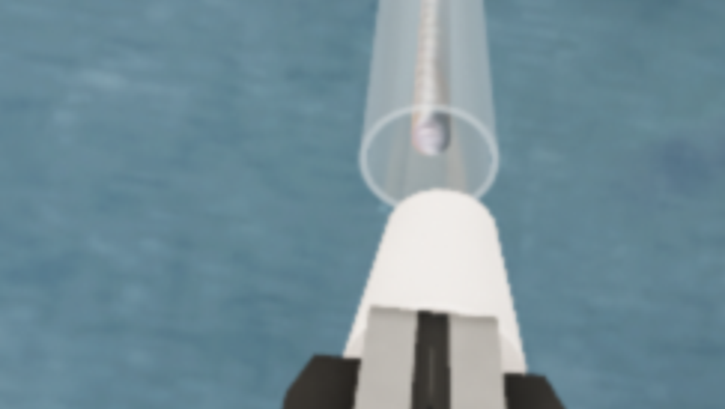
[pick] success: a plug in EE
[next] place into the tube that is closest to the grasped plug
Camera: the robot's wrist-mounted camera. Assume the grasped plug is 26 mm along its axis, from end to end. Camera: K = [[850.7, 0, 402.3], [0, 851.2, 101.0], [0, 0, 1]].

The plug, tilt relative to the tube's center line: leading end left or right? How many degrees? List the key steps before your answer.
Leading end at [441, 230]
10 mm back along its center line: [439, 279]
If it were straight, that would be at [442, 282]
The difference has a component of 3.6 px left
At about 7.71 px/mm, that's 3.6 / 7.71 = 0.5 mm
Its back end leans asin(0.5 / 10) = 3° that way, so its leading end points right
Final answer: Right, 3°

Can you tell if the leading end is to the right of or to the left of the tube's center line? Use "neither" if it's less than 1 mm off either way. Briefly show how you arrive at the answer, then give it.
Leading end at [441, 230], tube at [429, 163]
Gap along the axis ≈ 12.6 mm
Pushed straight in, it lands at [440, 174]
Its miss has a component of 11.6 px right
Scale that way ≈ 6.6 px/mm
Offset = 11.6 / 6.6 = 1.8 mm
Final answer: Right

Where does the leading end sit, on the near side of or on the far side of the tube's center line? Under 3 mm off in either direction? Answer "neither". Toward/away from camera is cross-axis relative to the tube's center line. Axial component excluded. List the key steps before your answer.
Leading end at [441, 230], tube at [429, 163]
Gap along the axis ≈ 12.6 mm
Pushed straight in, it lands at [440, 174]
Its miss has a component of 11.0 px to the far side
Scale that way ≈ 5.23 px/mm
Offset = 11.0 / 5.23 = 2.1 mm
Final answer: neither

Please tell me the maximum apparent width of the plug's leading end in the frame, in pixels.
110 px

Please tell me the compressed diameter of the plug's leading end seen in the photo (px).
86 px

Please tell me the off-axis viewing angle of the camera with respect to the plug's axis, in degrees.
39°

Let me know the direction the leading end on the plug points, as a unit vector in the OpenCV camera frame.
[0.07, -0.50, 0.86]
